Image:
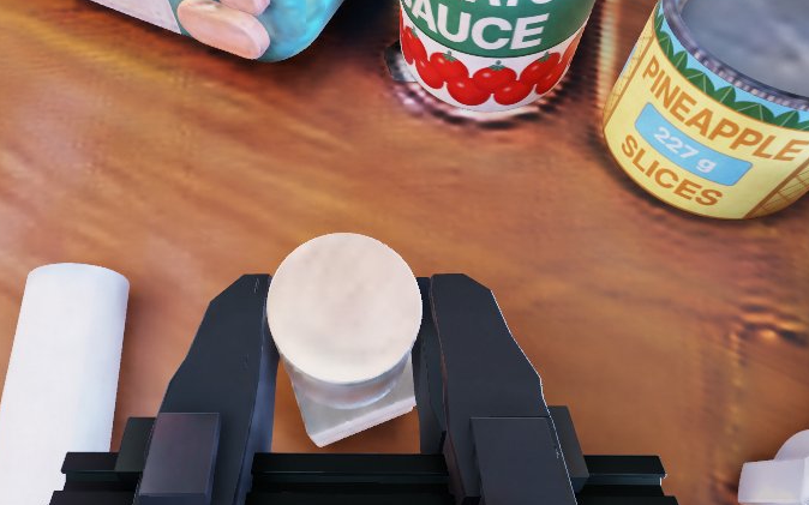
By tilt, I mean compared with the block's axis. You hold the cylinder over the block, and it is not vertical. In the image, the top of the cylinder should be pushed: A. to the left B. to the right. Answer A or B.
A
